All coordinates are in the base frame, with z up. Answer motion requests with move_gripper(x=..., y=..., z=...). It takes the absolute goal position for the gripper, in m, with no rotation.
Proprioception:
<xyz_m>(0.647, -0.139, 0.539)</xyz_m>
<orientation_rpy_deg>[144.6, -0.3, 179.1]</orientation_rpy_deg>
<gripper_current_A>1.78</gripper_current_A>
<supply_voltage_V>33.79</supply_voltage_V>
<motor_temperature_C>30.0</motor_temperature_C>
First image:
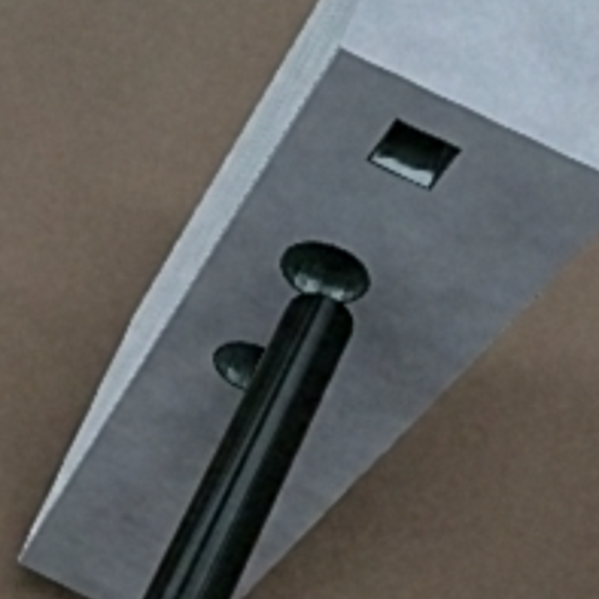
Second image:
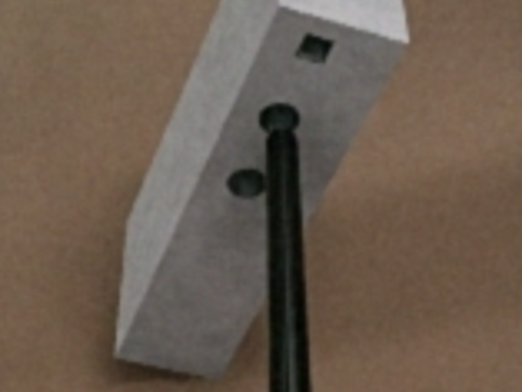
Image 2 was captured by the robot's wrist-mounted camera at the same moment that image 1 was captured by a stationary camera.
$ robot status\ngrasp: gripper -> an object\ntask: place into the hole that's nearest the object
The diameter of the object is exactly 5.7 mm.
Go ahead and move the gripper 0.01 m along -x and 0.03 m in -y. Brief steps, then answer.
Now at (0.647, -0.139, 0.539)
Move by (-0.010, -0.030, 0.000)
x: 0.647 - 0.010 = 0.637
y: -0.139 - 0.030 = -0.169
z: 0.539 + 0.000 = 0.539
=> move_gripper(x=0.637, y=-0.169, z=0.539)
